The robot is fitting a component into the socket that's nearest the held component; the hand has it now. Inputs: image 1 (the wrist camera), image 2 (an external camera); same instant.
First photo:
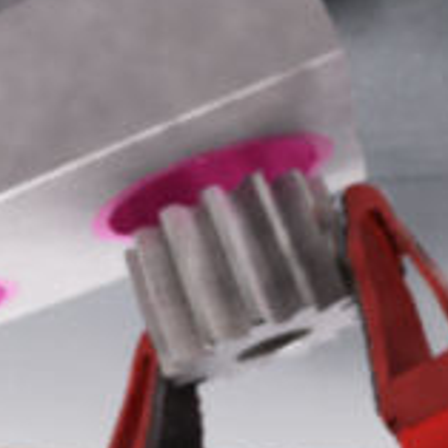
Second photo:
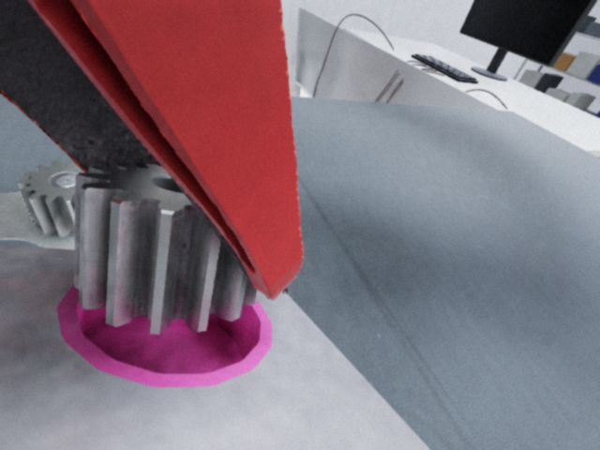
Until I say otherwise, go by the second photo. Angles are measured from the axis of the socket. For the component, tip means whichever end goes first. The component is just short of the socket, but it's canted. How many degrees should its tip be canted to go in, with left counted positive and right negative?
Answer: +8°
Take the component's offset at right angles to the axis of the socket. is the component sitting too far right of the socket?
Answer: no
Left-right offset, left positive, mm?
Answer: 2.9 mm
